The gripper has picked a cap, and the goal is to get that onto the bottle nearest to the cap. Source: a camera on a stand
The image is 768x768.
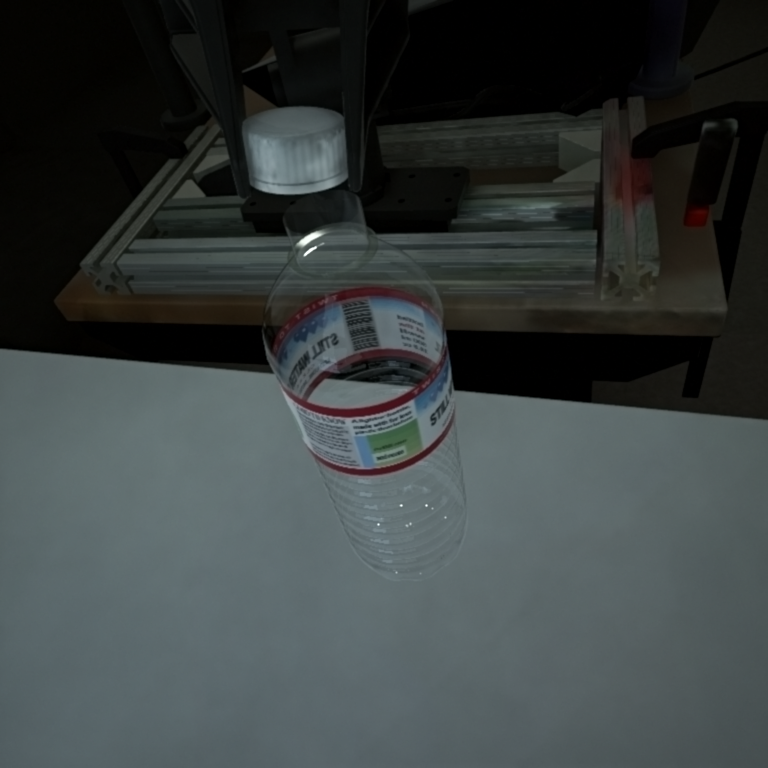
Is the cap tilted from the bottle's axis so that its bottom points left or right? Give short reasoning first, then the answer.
Bottom at (299, 173)
10 mm back along its center line: (295, 137)
If it were straight, that would be at (289, 139)
The difference has a component of 6.2 px right
At about 3.73 px/mm, that's 6.2 / 3.73 = 1.7 mm
Its tail end leans asin(1.7 / 10) = 10° that way, so its bottom points left
So: Left
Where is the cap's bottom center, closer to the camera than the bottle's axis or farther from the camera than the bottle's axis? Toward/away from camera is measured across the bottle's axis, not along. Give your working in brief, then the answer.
Bottom at (299, 173), bottle at (332, 247)
Gap along the axis ≈ 29.9 mm
Pushed straight on, it lands at (324, 261)
Its miss has a component of 11.7 px closer to the camera
Scale that way ≈ 1.76 px/mm
Offset = 11.7 / 1.76 = 6.6 mm
So: Closer
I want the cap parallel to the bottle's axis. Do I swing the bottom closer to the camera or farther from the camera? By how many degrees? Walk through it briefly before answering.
If it were straight, the cap would be seen about 64° from end-on
It's seen about 70° from end-on
Its tail end leans 70 - 64 = 6° farther from the camera, so its bottom points closer to the camera
So: 6 deg farther
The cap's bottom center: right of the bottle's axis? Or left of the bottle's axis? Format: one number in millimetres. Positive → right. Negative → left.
-3.4
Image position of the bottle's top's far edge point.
(325, 224)
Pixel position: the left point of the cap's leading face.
(247, 179)
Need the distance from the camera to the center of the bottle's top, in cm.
20.8 cm
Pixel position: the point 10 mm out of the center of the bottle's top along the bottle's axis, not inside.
(324, 220)
